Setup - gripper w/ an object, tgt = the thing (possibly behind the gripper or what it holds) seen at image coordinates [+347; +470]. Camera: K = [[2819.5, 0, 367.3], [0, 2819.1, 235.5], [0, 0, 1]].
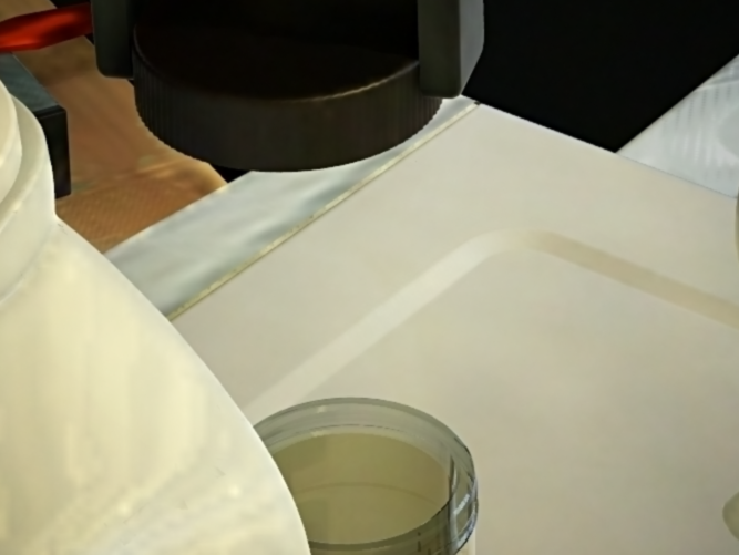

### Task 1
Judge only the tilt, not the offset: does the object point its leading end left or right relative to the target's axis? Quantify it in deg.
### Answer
Right, 1°
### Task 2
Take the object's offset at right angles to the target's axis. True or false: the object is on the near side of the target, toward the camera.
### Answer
False
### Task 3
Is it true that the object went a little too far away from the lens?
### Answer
Yes
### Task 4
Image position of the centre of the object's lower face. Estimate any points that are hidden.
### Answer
(290, 90)
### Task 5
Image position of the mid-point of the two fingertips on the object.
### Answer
(293, 81)
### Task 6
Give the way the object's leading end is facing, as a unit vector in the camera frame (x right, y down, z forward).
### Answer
[0.03, 0.83, 0.55]
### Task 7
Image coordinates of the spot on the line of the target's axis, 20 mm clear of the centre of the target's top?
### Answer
(345, 379)
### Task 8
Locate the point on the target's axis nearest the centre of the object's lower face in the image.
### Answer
(337, 117)
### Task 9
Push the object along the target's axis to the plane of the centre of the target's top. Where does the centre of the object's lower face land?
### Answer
(304, 441)
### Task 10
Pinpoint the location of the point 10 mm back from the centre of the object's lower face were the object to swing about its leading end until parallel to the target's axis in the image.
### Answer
(288, 37)
